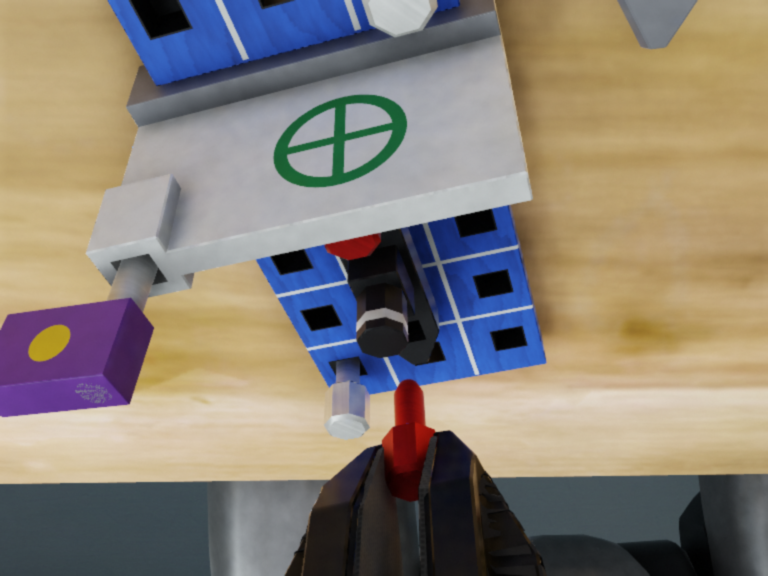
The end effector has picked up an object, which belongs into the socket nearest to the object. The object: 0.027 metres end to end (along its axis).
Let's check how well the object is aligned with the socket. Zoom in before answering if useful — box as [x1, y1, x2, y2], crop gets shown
[220, 170, 560, 510]
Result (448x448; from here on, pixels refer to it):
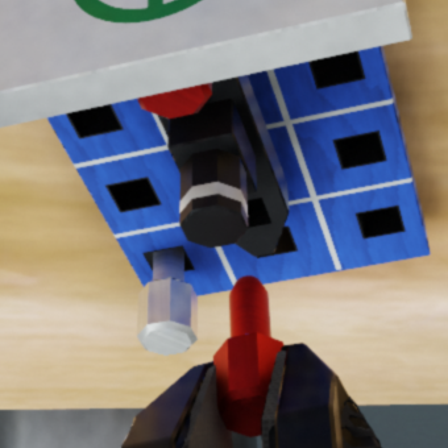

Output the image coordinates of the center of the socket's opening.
[246, 214]

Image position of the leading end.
[248, 283]

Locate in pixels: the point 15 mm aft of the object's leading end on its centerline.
[251, 353]

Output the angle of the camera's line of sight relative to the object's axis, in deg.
46

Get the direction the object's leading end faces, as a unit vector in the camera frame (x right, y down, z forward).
[-0.01, -0.63, 0.78]

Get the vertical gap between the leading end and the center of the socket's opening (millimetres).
21.2

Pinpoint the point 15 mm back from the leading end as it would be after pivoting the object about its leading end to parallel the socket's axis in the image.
[251, 362]

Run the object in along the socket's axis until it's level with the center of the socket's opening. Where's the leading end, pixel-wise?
[244, 185]

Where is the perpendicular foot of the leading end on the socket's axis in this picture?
[250, 311]

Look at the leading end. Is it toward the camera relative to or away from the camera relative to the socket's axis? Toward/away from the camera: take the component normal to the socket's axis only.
Toward

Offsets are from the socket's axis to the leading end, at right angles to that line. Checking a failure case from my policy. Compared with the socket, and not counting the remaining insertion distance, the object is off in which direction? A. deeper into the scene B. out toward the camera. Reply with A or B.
B

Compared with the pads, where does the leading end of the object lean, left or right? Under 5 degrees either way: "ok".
ok

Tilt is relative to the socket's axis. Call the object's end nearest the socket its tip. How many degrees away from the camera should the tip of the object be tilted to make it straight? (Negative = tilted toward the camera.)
-9°

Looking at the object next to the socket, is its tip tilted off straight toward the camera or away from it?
Its tip is tilted off away from the camera.
